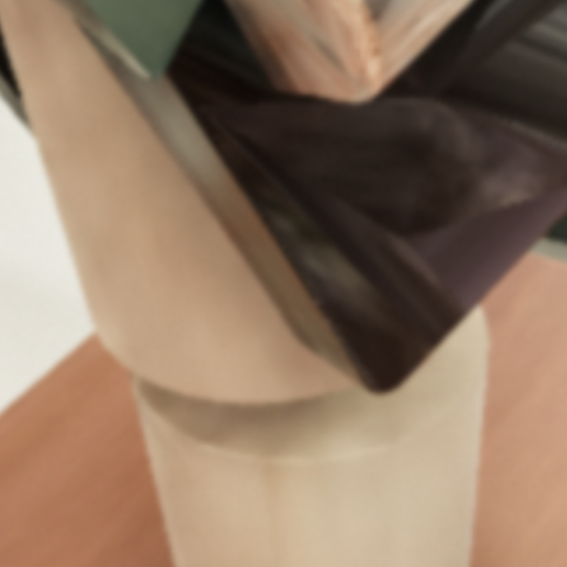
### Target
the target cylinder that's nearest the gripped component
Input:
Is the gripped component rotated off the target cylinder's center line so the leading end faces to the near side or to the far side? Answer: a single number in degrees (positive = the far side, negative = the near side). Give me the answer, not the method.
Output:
2.7
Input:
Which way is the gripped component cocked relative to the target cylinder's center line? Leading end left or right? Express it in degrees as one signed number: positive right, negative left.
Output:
1.2
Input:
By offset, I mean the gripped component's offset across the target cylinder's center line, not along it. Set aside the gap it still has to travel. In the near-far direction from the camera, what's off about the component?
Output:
It's too far from the camera.
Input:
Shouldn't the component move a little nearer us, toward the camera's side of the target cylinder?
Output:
Yes
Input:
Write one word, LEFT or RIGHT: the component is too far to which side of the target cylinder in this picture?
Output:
LEFT
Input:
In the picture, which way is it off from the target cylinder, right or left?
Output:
left
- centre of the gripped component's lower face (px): (274, 276)
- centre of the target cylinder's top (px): (306, 332)
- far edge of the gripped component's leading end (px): (264, 172)
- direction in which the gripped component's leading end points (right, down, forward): [0.09, 0.64, 0.76]
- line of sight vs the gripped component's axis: 52.6°
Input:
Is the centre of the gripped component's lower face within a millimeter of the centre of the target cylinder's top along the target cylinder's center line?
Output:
no
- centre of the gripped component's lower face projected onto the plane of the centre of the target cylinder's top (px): (279, 320)
